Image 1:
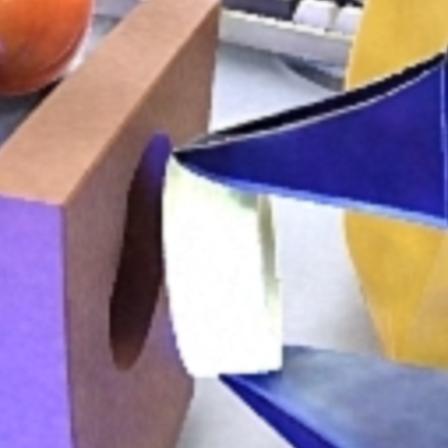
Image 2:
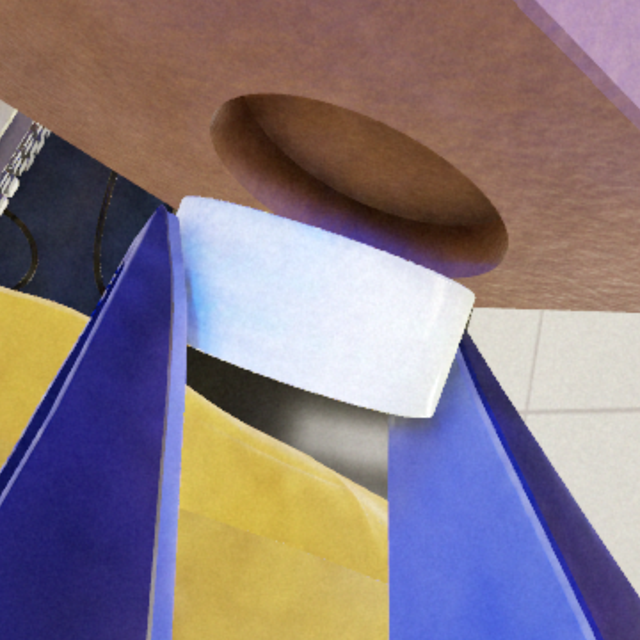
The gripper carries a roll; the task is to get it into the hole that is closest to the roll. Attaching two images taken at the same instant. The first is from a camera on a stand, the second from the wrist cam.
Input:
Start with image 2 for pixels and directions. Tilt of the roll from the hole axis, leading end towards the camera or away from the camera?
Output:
Towards
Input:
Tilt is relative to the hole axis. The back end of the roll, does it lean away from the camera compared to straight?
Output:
Yes
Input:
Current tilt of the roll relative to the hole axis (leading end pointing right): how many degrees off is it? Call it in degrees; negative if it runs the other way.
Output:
-7
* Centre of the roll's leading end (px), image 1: (183, 262)
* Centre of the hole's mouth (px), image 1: (143, 252)
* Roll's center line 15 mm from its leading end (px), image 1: (256, 255)
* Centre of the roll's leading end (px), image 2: (327, 248)
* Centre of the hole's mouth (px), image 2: (351, 200)
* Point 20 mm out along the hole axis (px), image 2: (295, 316)
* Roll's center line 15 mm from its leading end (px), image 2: (294, 343)
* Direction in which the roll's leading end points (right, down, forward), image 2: [0.32, -0.95, 0.01]
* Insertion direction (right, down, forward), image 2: [0.43, -0.87, 0.22]
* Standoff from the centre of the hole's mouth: 8.8 mm
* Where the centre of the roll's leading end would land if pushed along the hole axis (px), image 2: (351, 198)
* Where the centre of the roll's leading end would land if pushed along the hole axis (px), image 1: (142, 255)
